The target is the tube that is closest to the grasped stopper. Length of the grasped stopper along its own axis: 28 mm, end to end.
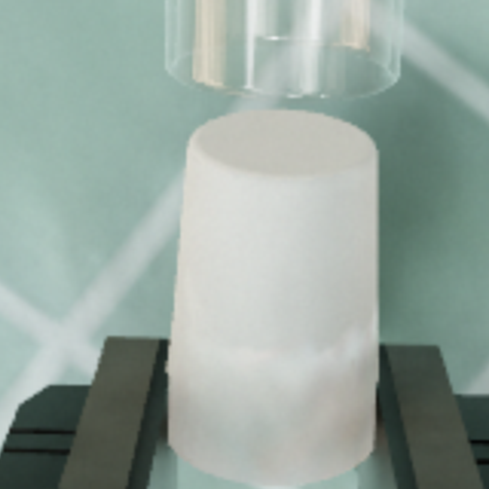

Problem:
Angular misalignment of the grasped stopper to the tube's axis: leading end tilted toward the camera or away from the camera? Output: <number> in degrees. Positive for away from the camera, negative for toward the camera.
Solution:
-5
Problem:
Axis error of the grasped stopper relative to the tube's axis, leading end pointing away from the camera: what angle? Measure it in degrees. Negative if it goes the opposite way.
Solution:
-5
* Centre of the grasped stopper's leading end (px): (283, 140)
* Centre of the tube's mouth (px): (282, 70)
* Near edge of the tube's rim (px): (280, 99)
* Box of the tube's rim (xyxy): [175, 44, 389, 99]
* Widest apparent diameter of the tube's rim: 214 px
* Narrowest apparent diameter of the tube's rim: 54 px
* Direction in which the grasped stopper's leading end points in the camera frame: [0.04, -0.92, -0.39]
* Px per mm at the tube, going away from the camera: 3.0
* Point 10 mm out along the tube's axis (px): (277, 182)
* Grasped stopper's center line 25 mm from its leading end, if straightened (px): (271, 410)
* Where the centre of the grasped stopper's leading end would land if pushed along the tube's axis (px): (285, 80)
